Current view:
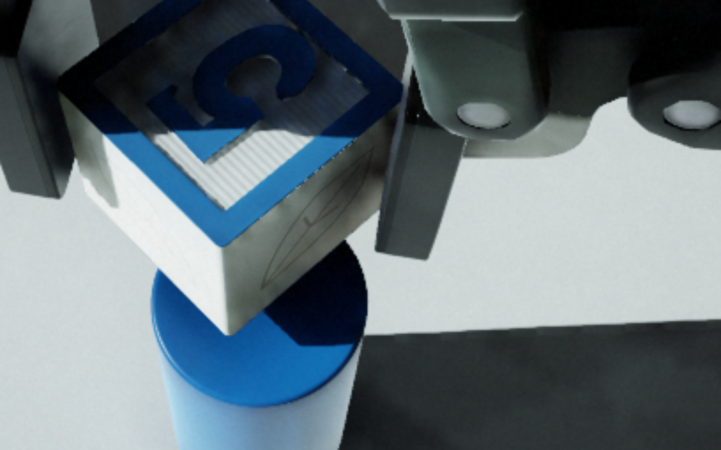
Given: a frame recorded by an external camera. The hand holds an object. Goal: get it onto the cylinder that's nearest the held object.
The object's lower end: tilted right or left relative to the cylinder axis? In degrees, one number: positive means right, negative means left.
1
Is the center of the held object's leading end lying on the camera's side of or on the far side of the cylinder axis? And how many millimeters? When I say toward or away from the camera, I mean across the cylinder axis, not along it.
Far side, 12.9 mm
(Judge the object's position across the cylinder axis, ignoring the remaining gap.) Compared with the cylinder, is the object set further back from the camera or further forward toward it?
Further back
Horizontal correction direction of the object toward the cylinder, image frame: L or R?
R
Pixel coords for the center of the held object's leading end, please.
(238, 194)
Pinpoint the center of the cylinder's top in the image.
(260, 298)
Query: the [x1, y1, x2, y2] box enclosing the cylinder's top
[149, 198, 369, 405]
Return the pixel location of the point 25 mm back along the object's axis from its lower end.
(234, 104)
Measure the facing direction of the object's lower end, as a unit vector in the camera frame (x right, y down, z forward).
[-0.04, 0.47, 0.88]
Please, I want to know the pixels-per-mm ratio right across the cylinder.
7.4
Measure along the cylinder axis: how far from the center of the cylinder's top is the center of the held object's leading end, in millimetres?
5.3 mm
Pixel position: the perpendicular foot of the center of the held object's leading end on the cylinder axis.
(260, 284)
